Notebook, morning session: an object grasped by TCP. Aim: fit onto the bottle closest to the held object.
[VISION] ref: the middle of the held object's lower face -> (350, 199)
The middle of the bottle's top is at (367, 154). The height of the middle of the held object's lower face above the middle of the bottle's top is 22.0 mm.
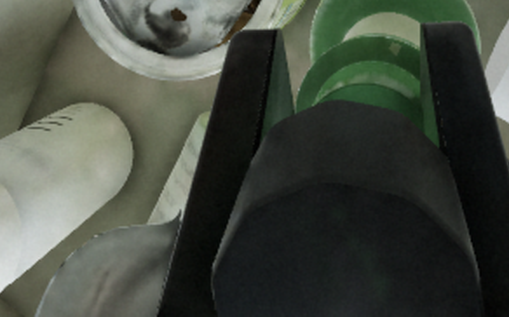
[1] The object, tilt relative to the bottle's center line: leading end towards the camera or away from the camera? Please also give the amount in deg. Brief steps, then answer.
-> If it were straight, the object would be seen about 25° from end-on
It's seen about 34° from end-on
Its tail end leans 34 - 25 = 9° away from the camera, so its leading end points towards the camera
Final answer: Towards, 9 degrees
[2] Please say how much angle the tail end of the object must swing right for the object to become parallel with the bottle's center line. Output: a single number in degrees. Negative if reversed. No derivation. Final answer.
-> -7
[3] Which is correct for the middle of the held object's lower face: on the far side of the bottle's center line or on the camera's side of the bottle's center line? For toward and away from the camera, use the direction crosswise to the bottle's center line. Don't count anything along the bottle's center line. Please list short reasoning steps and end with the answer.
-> Leading end at (350, 199), bottle at (367, 154)
Gap along the axis ≈ 22.0 mm
Pushed straight on, it lands at (368, 130)
Its miss has a component of 23.1 px towards the camera
Scale that way ≈ 7.04 px/mm
Offset = 23.1 / 7.04 = 3.3 mm
Final answer: Camera's side
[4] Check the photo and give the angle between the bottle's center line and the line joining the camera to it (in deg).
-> 21 degrees
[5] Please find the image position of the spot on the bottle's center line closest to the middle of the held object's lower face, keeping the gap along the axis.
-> (348, 231)
